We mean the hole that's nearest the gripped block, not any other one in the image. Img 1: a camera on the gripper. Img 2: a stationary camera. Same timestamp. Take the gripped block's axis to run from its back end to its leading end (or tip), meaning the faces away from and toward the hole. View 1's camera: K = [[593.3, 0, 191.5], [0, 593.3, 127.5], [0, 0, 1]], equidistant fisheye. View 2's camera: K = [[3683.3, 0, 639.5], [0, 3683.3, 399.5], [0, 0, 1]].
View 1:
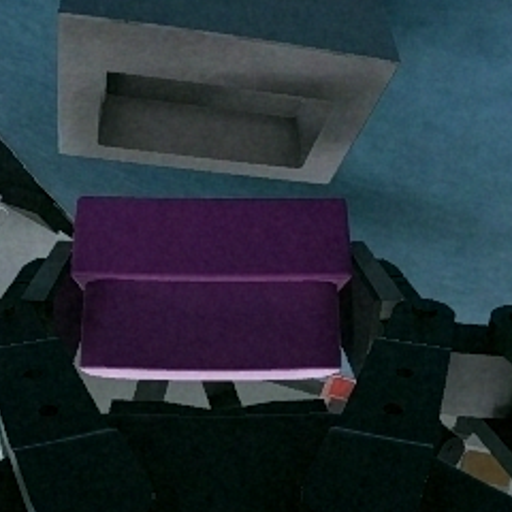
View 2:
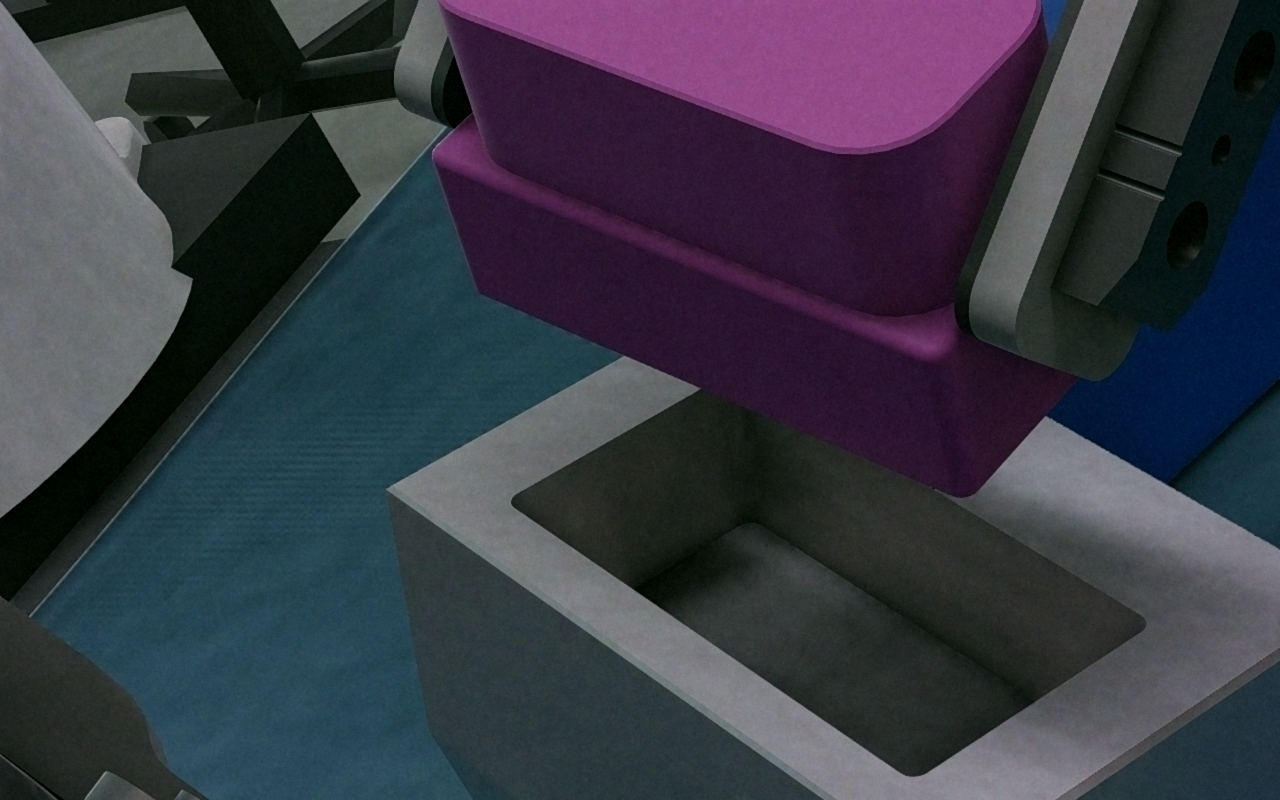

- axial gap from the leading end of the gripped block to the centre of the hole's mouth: 32.4 mm
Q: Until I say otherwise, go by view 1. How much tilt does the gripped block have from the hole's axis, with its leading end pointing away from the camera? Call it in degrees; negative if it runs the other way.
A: -10.7
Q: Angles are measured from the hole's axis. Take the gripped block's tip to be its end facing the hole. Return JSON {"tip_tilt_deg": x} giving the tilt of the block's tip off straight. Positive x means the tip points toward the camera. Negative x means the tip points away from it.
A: {"tip_tilt_deg": 10.7}
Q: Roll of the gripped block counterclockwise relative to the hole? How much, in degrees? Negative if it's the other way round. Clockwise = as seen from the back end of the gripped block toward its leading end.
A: +9.6
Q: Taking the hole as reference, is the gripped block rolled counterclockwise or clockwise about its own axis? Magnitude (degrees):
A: counterclockwise, 9.6°
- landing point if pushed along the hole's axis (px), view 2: [828, 551]
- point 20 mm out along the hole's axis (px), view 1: [210, 182]
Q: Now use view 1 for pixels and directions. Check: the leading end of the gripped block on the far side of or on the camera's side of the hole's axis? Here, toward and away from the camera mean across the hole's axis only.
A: camera's side
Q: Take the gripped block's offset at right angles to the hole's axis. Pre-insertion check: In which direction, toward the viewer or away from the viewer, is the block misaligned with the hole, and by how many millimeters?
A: Toward the viewer, 1.6 mm
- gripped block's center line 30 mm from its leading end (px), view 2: [744, 59]
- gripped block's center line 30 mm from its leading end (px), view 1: [210, 339]
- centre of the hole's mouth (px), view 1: [211, 124]
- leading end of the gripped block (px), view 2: [804, 292]
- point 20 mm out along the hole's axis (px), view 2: [802, 403]
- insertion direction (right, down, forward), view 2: [0.10, 0.81, 0.58]
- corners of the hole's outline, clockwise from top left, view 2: [504, 500], [735, 369], [1154, 623], [913, 782]
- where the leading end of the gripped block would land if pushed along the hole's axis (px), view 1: [211, 120]
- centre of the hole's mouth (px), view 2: [817, 559]
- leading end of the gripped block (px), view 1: [211, 220]
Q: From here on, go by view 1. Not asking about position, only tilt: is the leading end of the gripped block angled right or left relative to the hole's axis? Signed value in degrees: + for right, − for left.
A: -0.4
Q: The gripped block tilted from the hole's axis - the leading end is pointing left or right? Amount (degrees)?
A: left, 0.4°
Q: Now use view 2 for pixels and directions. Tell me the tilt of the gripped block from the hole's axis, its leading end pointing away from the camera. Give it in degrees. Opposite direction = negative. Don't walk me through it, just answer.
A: +8.4
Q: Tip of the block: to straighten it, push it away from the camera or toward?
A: Toward
